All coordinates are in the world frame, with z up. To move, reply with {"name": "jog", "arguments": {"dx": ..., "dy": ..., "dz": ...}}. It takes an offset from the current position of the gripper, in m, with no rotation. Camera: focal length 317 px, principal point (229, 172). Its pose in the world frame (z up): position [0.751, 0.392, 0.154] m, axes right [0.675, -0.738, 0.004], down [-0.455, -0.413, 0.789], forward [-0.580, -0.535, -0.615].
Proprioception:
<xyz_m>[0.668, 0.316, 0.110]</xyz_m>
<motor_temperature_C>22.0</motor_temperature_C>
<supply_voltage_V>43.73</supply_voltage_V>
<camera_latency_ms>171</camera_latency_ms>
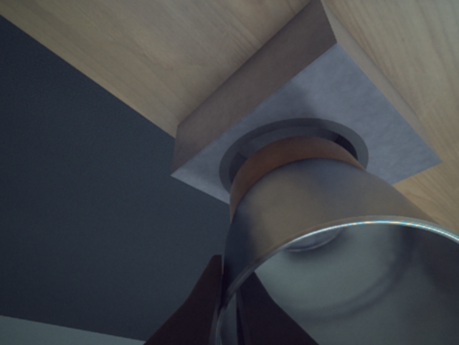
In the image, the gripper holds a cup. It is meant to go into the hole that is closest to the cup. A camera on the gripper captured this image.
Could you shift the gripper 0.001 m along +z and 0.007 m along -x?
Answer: {"name": "jog", "arguments": {"dx": -0.007, "dy": 0.000, "dz": 0.001}}

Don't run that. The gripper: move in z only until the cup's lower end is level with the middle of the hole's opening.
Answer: {"name": "jog", "arguments": {"dx": 0.000, "dy": 0.000, "dz": -0.023}}

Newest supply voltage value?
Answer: 43.73 V
